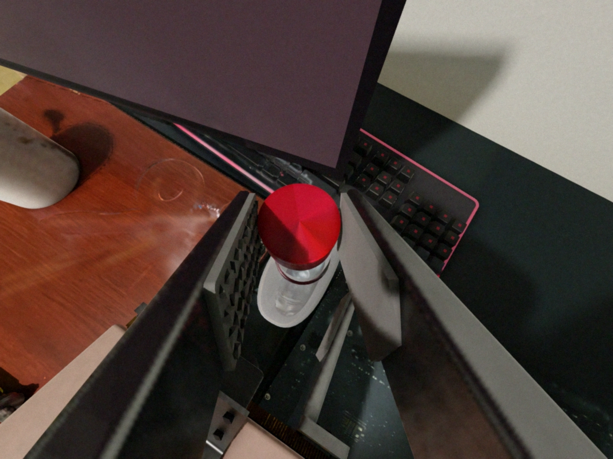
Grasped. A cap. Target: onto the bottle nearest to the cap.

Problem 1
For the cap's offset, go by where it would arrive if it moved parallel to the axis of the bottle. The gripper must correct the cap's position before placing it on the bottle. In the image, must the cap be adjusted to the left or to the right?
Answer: To the right

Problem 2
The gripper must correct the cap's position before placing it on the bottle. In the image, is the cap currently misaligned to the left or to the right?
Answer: To the left

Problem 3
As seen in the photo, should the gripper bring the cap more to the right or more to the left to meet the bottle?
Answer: It should bring it more to the right.

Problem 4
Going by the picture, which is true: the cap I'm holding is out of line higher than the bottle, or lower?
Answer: higher

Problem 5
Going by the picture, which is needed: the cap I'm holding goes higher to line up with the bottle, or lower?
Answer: lower
